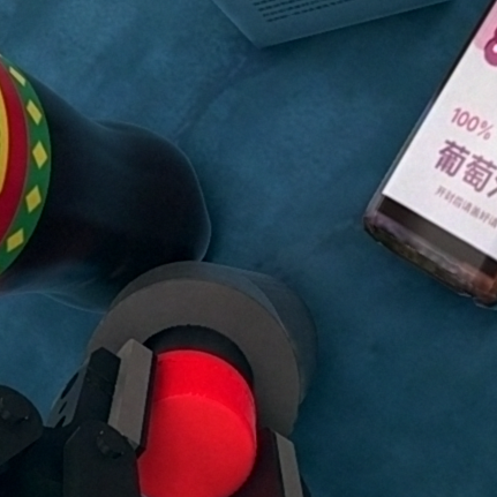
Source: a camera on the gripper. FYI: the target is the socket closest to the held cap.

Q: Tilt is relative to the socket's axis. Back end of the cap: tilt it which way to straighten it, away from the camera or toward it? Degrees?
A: Toward the camera, 16°
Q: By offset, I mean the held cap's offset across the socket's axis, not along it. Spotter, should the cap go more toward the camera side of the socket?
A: Yes
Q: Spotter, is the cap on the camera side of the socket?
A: No
